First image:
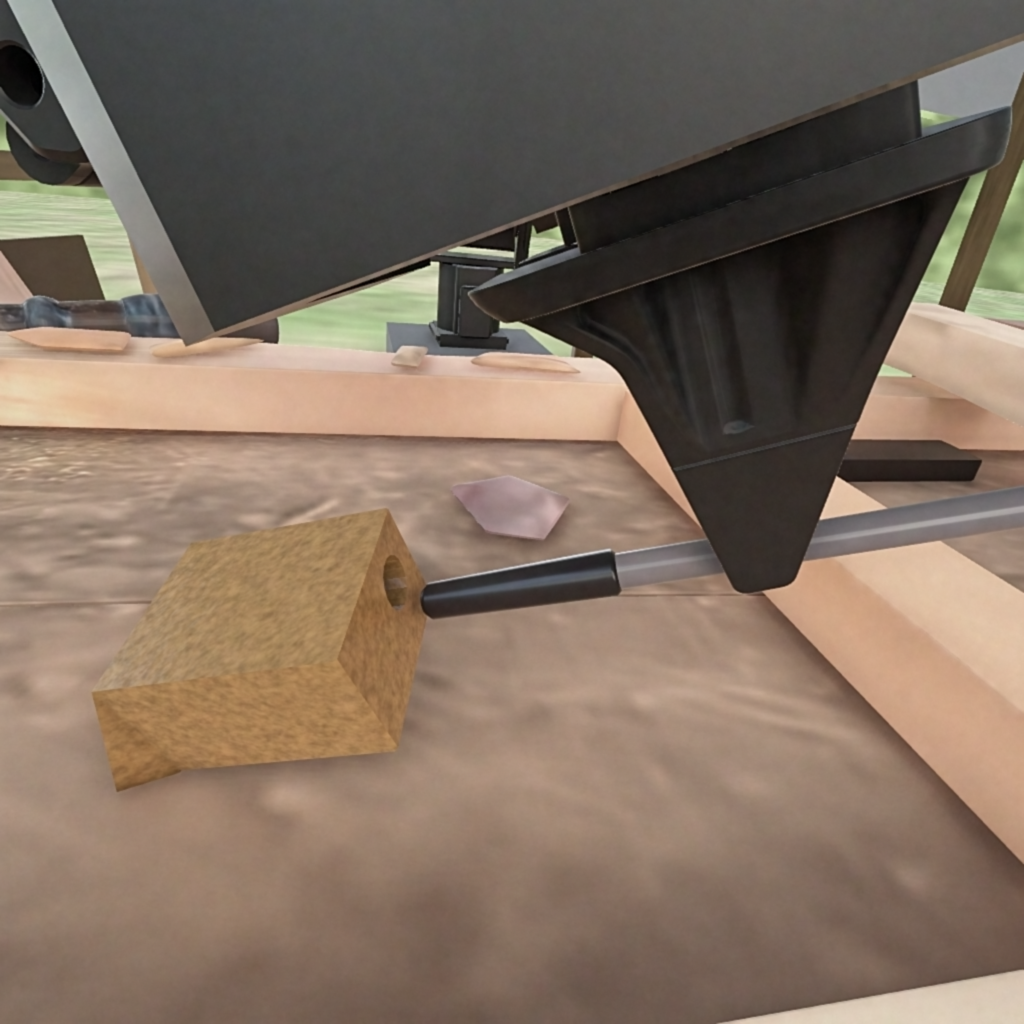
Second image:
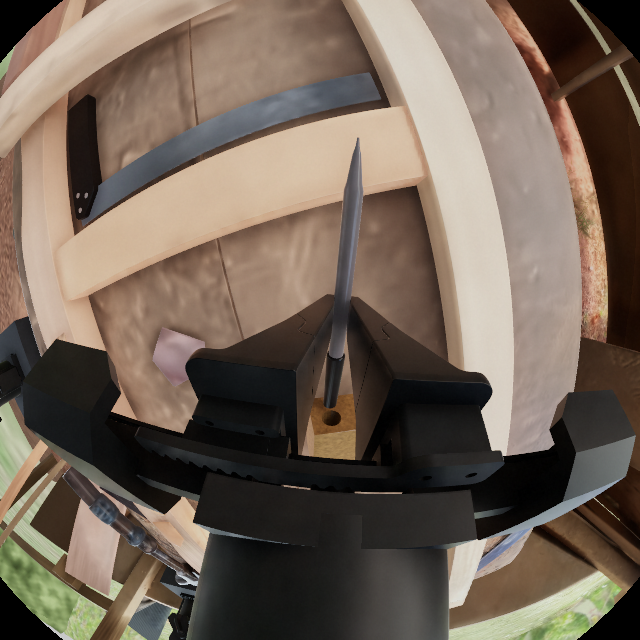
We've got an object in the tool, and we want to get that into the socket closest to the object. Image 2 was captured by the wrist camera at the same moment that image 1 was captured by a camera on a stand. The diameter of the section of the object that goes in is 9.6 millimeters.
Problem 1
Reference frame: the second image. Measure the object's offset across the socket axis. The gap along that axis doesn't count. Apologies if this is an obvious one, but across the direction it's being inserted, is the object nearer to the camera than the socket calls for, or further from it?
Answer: further

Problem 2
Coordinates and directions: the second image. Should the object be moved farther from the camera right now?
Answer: No

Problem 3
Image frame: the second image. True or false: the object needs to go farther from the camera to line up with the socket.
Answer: False

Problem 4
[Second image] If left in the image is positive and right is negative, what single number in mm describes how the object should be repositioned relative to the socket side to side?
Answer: -2.0 mm

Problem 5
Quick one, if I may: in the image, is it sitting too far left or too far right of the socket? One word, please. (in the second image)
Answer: left

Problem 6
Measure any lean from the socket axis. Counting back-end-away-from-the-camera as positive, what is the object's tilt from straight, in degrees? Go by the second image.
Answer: -2 degrees
